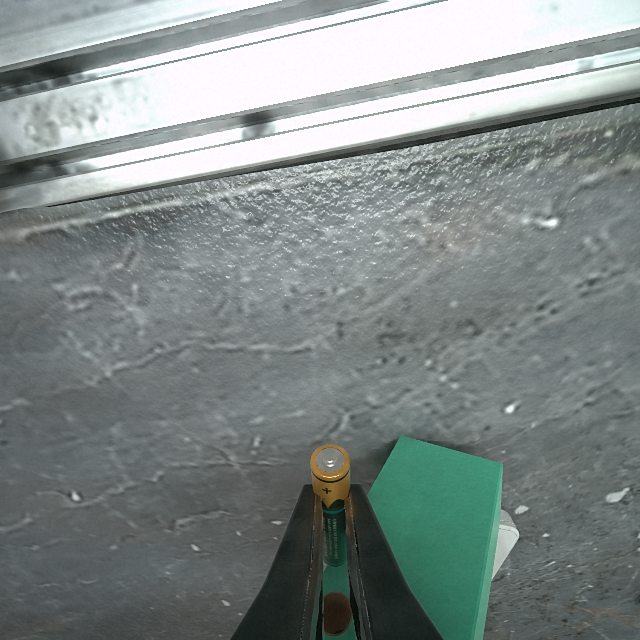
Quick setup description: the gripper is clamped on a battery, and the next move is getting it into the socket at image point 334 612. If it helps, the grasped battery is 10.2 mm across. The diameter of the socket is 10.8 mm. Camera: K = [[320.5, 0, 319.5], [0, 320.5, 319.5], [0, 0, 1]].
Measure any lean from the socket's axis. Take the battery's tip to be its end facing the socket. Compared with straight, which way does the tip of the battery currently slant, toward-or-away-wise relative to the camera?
Away from the camera
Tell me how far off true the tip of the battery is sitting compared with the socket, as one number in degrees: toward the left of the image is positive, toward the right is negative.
4°
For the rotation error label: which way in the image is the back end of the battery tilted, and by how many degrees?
Right, 4°
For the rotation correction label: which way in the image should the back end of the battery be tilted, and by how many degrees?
Left, 4°
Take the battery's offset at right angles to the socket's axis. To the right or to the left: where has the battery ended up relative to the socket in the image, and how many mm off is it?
To the right, 4.2 mm
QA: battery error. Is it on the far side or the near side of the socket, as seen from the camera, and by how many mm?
Far side, 6.6 mm
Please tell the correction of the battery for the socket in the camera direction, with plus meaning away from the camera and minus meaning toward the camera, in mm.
-6.6 mm
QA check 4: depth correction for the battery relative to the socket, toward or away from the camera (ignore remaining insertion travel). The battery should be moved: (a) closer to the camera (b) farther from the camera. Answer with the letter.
a
